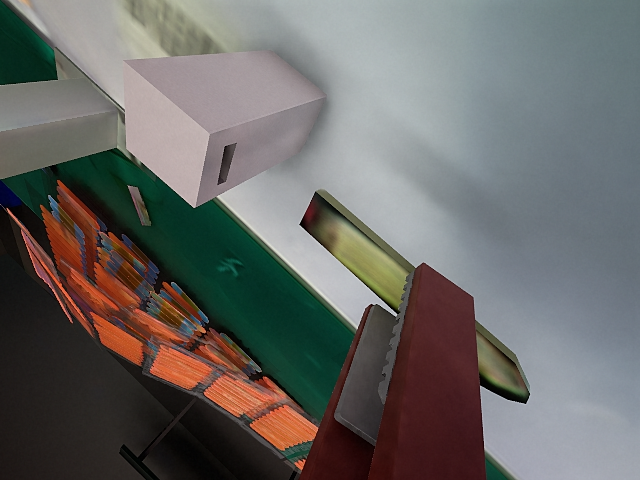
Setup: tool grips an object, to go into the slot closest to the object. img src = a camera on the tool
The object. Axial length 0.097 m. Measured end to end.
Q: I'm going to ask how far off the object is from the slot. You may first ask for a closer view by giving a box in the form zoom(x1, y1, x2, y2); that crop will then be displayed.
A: zoom(180, 60, 480, 360)
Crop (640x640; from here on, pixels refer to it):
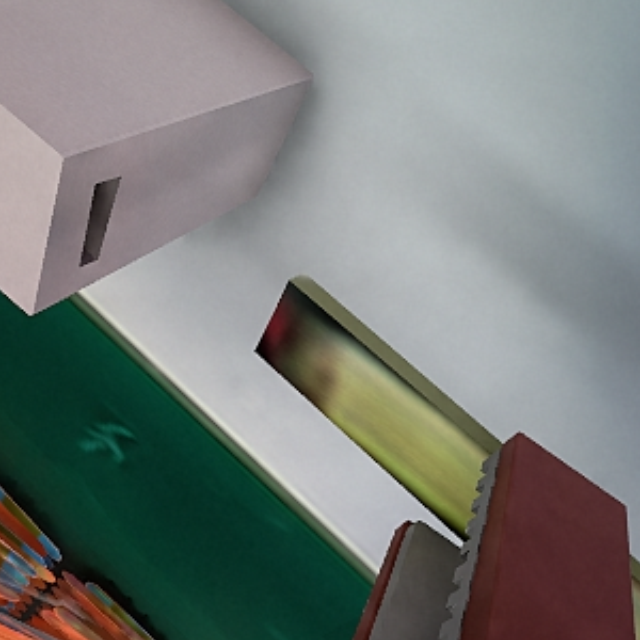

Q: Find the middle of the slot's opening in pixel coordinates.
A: (96, 225)

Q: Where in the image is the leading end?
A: (274, 312)

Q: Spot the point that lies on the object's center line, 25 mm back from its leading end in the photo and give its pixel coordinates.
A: (387, 412)

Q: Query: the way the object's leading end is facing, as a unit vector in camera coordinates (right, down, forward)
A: [-0.74, -0.66, 0.10]

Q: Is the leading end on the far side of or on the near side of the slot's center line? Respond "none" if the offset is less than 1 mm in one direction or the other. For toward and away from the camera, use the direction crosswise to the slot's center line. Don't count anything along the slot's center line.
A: Near side

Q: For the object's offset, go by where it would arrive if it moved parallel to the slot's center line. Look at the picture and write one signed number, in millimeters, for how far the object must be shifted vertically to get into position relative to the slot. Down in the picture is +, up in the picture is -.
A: +8.2 mm

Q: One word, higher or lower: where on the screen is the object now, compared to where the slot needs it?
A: higher

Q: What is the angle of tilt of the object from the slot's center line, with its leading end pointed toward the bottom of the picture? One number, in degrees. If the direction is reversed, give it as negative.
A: -1

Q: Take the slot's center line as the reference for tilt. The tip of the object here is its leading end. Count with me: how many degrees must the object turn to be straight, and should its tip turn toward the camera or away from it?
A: 2 degrees, toward the camera.

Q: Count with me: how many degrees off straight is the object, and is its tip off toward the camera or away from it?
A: 2 degrees, away from the camera.
